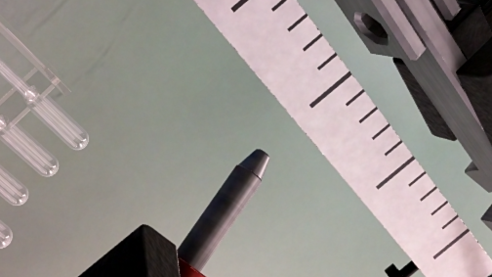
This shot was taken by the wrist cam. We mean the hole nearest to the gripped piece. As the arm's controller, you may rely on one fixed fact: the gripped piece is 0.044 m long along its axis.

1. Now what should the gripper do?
Tilt the gripped piece's back end 6.9° left, pivoting on its leading end. Shift the gripped piece 8.8 mm closer to the camera. Then push it straight in.
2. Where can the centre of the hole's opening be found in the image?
(371, 28)
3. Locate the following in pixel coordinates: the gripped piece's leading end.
(263, 152)
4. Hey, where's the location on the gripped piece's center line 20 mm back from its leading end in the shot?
(192, 255)
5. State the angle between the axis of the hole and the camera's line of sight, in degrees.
65.3°
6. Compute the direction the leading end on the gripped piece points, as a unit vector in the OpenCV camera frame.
[0.56, -0.80, 0.21]
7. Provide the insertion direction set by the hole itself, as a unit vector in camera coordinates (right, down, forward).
[0.65, -0.72, 0.24]
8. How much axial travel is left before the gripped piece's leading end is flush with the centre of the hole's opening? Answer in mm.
24.8 mm
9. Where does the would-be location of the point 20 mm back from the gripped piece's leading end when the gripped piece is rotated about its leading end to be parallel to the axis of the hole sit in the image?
(180, 245)
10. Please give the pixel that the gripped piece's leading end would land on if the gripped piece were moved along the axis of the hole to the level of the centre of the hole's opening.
(359, 46)
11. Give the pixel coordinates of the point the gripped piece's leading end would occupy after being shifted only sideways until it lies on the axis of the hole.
(270, 140)
